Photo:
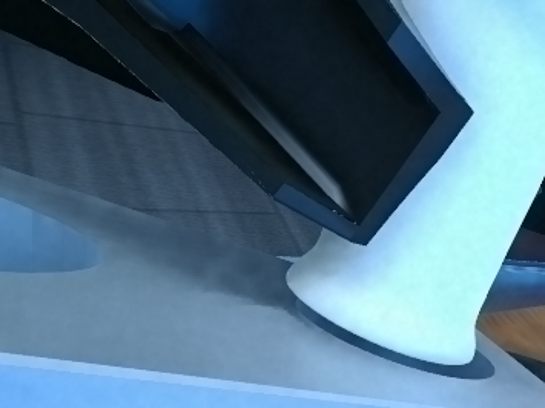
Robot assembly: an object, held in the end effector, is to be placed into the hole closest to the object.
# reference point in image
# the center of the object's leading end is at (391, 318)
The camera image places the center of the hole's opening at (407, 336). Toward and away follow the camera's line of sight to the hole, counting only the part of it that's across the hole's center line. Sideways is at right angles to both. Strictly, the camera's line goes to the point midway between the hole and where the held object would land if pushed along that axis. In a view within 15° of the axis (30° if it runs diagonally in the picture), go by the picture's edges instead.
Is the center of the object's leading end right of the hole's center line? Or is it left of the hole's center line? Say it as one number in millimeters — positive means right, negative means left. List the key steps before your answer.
Leading end at (391, 318), hole at (407, 336)
Gap along the axis ≈ 2.4 mm
Pushed straight in, it lands at (387, 331)
Its miss has a component of 21.0 px left
Scale that way ≈ 6.31 px/mm
Offset = 21.0 / 6.31 = 3.3 mm
=> -3.3
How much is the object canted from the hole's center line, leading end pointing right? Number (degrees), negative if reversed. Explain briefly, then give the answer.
Leading end at (391, 318)
30 mm back along its center line: (461, 140)
If it were straight, that would be at (446, 131)
The difference has a component of 18.0 px right
At about 7.91 px/mm, that's 18.0 / 7.91 = 2.3 mm
Its rear end leans asin(2.3 / 30) = 4° that way, so its leading end points left
=> -4
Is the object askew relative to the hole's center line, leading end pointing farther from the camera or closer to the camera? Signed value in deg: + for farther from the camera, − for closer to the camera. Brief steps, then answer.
If it were straight, the object would be seen about 77° from end-on
It's seen about 73° from end-on
Its rear end leans 77 - 73 = 4° closer to the camera, so its leading end points farther from the camera
=> 4
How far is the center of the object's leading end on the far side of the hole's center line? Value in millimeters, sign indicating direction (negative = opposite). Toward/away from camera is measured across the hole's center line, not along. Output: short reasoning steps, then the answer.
Leading end at (391, 318), hole at (407, 336)
Gap along the axis ≈ 2.4 mm
Pushed straight in, it lands at (387, 331)
Its miss has a component of 2.4 px closer to the camera
Scale that way ≈ 1.42 px/mm
Offset = 2.4 / 1.42 = 1.7 mm
=> -1.7
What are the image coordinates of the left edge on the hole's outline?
(299, 296)
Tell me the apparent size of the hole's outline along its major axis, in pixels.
211
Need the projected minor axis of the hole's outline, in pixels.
48
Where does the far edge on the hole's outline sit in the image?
(411, 317)
